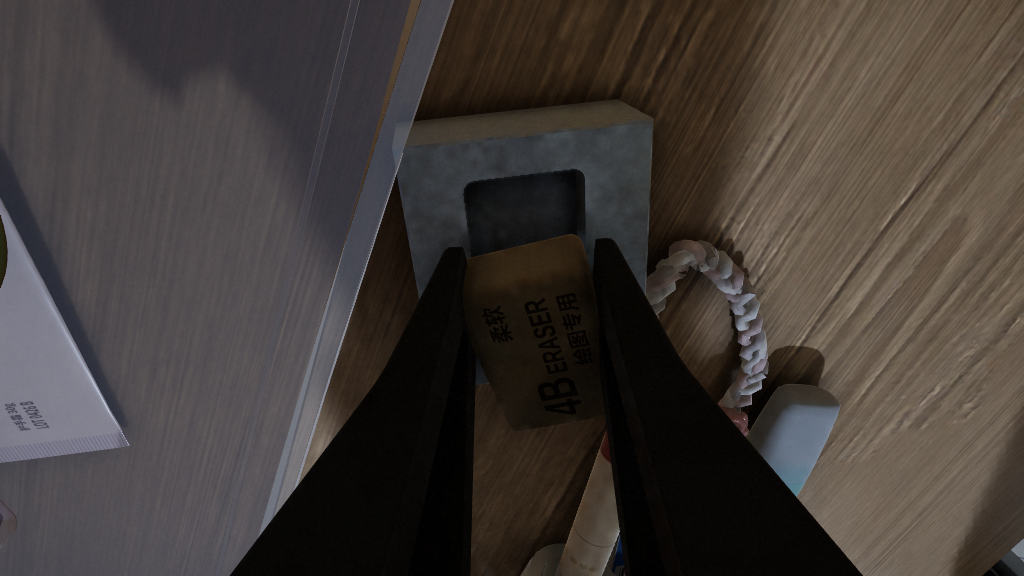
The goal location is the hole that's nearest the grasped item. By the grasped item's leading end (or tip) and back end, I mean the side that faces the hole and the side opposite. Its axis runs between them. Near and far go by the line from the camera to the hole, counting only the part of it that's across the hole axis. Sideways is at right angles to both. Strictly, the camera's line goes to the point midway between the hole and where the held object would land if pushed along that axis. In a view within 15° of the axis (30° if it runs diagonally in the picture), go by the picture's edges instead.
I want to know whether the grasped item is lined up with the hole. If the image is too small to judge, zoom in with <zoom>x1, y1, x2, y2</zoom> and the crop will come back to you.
<zoom>320, 50, 770, 500</zoom>
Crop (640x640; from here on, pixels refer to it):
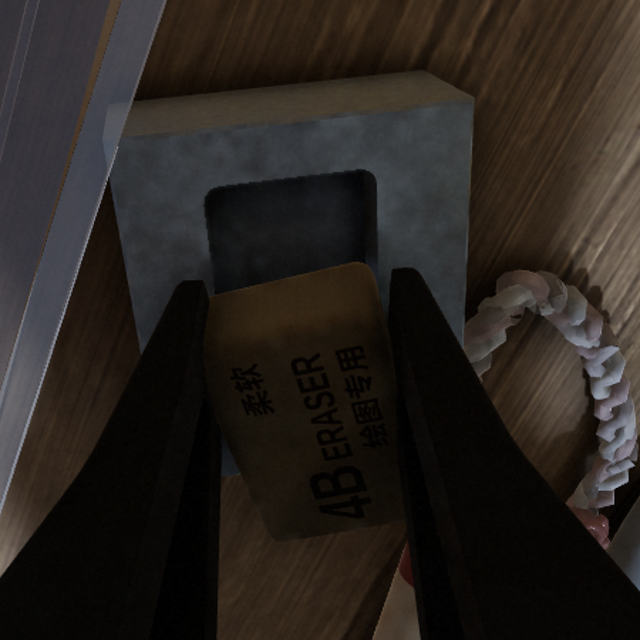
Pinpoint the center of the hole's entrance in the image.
(298, 300)
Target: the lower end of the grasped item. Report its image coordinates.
(315, 380)
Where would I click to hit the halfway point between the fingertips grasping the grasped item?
(299, 299)
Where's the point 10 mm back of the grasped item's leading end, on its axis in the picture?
(317, 426)
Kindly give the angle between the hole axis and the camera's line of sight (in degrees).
27
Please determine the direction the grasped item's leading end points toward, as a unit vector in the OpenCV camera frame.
[0.02, -0.59, 0.80]
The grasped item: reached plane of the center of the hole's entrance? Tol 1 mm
No
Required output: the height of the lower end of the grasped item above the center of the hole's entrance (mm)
12.0
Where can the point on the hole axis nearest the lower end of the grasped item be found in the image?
(313, 335)
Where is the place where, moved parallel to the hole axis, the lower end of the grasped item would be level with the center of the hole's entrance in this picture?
(301, 343)
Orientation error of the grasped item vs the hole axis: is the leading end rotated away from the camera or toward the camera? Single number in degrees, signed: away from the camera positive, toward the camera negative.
-5
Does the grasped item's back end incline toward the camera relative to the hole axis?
No
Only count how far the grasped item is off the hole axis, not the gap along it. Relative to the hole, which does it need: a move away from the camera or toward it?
toward
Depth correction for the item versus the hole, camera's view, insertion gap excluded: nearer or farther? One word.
nearer
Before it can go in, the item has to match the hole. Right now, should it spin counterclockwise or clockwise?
clockwise
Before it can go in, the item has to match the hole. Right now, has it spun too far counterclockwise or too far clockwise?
counterclockwise
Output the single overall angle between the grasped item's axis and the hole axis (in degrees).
13
